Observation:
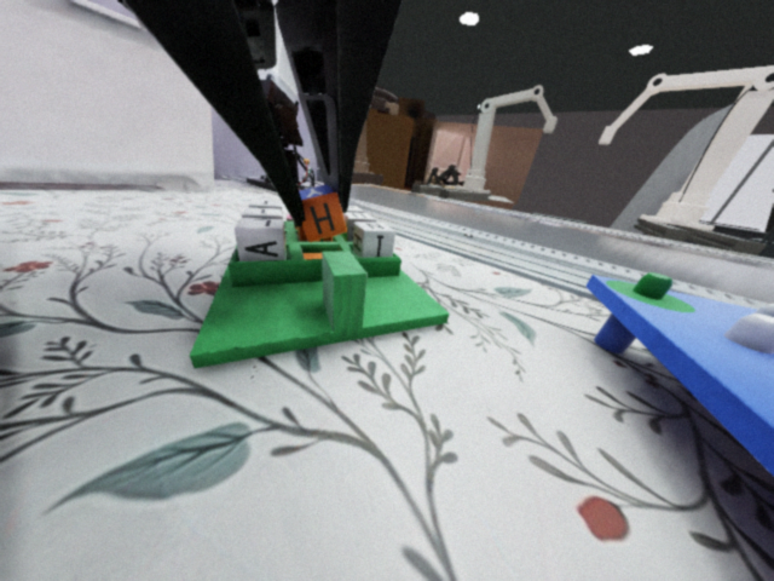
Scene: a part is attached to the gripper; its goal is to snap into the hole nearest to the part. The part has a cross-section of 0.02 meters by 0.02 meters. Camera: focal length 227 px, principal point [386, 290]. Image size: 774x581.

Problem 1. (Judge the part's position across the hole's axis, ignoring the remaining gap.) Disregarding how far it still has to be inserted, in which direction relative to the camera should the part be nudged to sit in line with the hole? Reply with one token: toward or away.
away

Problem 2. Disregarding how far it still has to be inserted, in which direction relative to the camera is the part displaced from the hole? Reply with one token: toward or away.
toward

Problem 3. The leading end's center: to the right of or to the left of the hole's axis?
Right

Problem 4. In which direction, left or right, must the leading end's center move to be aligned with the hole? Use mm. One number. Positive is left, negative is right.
1.5

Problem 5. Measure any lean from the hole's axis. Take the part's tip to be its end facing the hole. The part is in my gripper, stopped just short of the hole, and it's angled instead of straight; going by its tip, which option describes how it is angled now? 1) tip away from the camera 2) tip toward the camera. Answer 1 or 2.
1

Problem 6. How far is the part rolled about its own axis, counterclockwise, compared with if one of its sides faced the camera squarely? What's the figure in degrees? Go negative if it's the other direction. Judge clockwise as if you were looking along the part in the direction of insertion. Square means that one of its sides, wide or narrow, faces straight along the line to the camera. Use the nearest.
2

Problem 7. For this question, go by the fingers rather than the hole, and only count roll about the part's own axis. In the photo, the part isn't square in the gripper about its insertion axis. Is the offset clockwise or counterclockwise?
Clockwise

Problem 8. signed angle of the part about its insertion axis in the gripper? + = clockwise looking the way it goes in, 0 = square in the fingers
+8°

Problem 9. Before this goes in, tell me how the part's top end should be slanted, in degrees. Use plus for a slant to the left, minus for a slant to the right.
-16°
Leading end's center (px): [325, 230]
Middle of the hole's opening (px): [323, 250]
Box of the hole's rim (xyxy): [299, 244, 348, 259]
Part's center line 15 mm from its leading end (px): [316, 202]
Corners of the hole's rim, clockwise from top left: [299, 244], [338, 244], [348, 257], [303, 259]
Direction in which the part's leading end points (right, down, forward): [0.13, 0.76, 0.63]
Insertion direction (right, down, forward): [-0.12, 0.88, 0.47]
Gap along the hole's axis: 12.7 mm
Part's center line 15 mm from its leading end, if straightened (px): [325, 201]
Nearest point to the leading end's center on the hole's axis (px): [322, 228]
